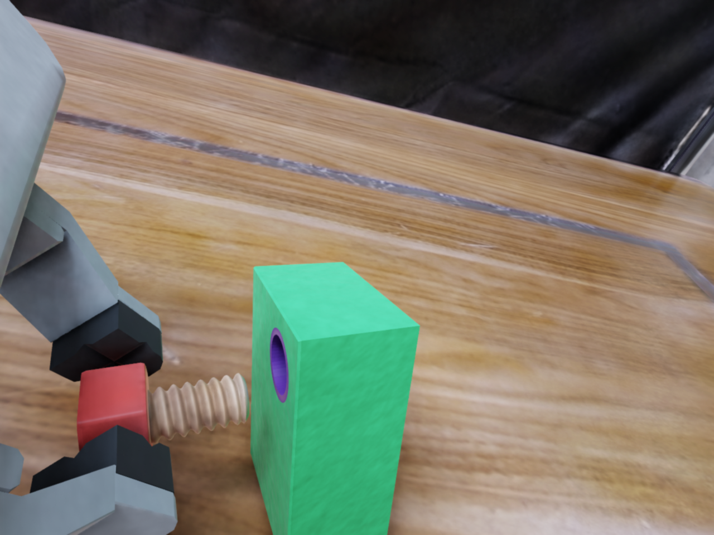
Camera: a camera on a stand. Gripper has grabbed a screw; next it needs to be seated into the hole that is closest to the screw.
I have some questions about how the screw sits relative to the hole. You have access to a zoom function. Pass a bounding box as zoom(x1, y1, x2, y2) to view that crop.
zoom(20, 225, 330, 535)
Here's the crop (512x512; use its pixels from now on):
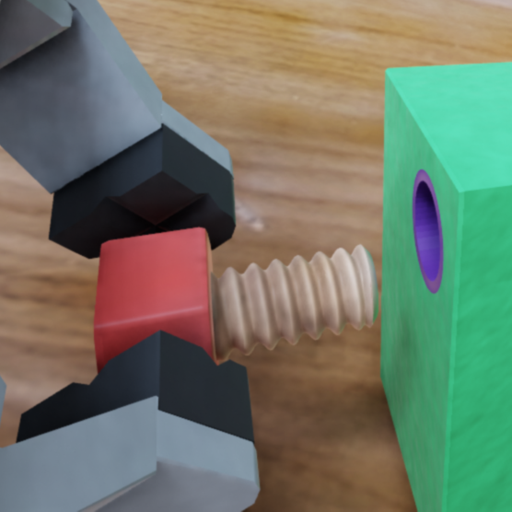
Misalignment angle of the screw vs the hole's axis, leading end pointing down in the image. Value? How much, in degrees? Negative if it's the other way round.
-1
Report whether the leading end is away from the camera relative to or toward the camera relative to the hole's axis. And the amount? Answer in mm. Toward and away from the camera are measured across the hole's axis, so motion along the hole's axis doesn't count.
Away, 7.7 mm
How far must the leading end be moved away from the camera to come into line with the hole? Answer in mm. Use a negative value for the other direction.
-7.7
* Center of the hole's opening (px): (426, 230)
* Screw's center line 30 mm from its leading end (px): (141, 329)
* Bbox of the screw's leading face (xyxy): [363, 243, 380, 326]
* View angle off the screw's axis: 81°
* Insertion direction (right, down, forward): [0.91, -0.05, 0.42]
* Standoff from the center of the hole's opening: 7.4 mm
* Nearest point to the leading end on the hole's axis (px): (375, 238)
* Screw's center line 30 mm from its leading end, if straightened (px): (141, 324)
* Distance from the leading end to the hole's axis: 10.0 mm
